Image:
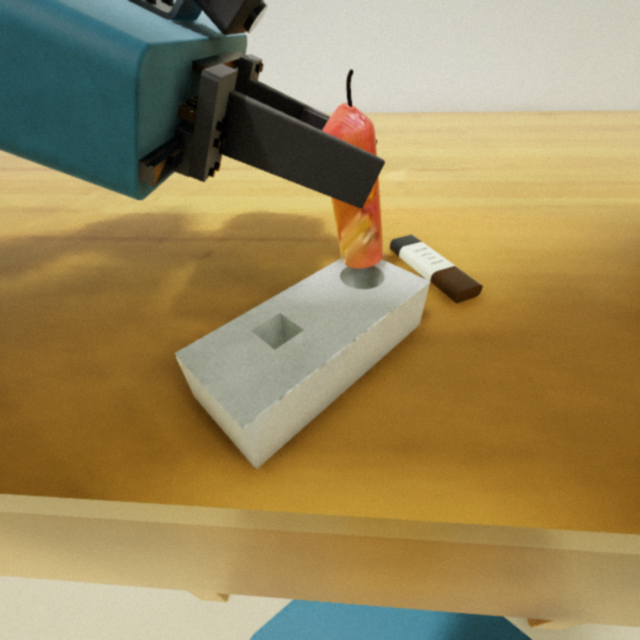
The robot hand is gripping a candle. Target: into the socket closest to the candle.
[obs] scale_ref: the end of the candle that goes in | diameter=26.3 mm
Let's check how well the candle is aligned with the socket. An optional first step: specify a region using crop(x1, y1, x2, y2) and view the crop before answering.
crop(230, 80, 480, 330)
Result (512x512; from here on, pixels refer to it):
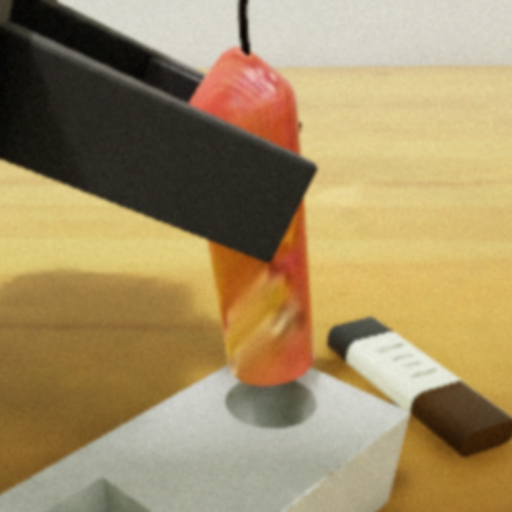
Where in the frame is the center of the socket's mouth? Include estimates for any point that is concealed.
[270, 401]
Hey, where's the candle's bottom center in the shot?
[271, 362]
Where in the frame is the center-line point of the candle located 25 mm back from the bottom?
[263, 285]
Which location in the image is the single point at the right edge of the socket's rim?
[317, 404]
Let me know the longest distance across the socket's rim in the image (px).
92
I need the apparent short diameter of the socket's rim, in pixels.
52
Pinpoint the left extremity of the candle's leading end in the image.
[229, 365]
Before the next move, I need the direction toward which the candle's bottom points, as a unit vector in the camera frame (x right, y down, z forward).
[0.18, 0.73, 0.66]
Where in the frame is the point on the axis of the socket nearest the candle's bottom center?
[272, 383]
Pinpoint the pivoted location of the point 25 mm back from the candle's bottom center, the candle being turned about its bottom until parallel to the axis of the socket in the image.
[278, 283]
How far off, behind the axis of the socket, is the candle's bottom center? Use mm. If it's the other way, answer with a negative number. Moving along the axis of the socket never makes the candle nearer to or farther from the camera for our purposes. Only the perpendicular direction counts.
12
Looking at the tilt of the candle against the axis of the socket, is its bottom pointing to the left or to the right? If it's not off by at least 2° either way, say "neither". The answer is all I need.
right
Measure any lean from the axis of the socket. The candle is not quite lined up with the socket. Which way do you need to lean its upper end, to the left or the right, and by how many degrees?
To the right, 9°
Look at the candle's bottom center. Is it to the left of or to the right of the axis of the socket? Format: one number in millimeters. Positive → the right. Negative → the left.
-1
